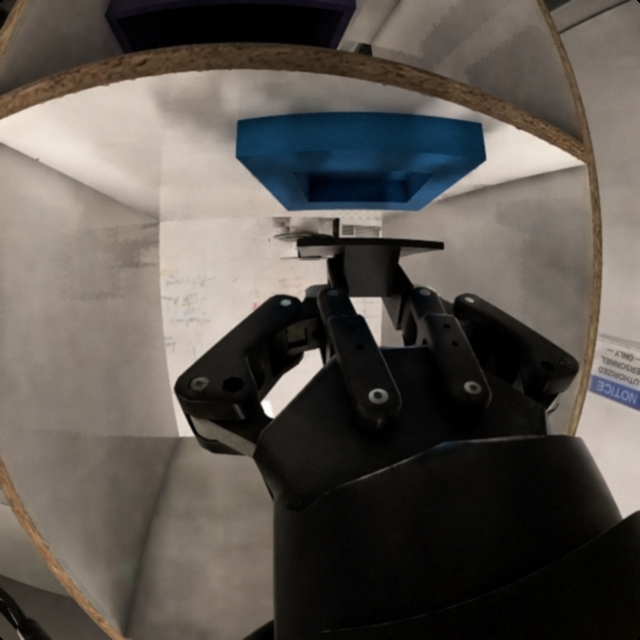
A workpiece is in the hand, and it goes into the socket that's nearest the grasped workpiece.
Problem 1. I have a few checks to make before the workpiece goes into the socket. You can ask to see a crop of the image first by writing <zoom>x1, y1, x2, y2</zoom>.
<zoom>200, 60, 520, 380</zoom>
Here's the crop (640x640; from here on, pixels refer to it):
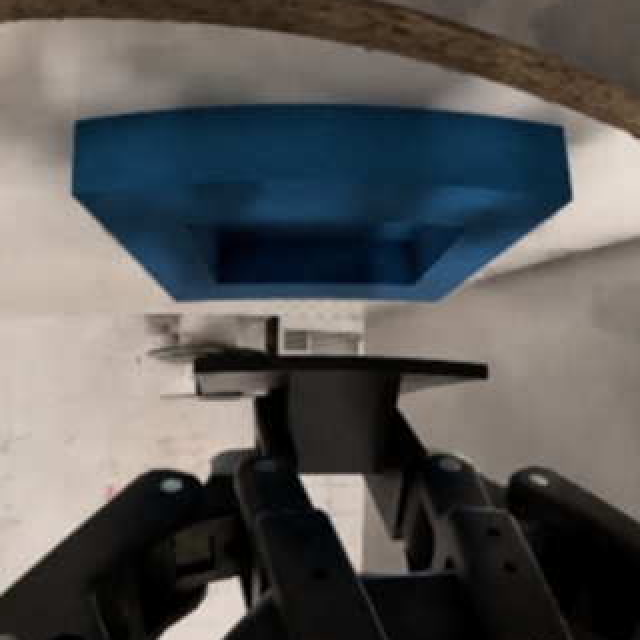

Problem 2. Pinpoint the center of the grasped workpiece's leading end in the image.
(322, 368)

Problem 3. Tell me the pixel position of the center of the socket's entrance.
(321, 257)

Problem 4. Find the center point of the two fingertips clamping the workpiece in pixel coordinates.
(320, 427)

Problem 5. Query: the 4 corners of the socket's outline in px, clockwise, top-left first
(185, 223), (469, 227), (413, 285), (217, 285)

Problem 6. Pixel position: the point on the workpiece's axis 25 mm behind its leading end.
(322, 461)

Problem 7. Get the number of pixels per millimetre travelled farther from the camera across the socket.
0.9

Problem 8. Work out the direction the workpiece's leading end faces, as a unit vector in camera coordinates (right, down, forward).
[-0.01, -0.99, -0.14]

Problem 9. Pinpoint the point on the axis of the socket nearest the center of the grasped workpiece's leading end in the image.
(323, 371)

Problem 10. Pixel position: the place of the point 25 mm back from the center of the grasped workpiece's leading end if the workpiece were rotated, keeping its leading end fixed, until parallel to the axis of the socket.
(322, 461)

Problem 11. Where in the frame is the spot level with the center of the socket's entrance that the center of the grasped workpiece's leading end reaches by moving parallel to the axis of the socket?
(319, 249)

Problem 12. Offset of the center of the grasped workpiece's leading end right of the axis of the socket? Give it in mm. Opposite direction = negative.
-0.5

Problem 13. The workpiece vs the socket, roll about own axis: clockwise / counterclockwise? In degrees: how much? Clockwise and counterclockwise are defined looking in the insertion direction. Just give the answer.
clockwise, 6°

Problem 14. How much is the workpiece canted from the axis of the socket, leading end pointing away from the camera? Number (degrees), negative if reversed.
1

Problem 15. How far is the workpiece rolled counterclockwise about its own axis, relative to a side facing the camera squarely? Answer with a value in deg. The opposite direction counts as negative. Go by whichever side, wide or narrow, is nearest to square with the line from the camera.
-10

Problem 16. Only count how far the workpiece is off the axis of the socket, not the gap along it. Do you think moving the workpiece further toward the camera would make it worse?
Yes
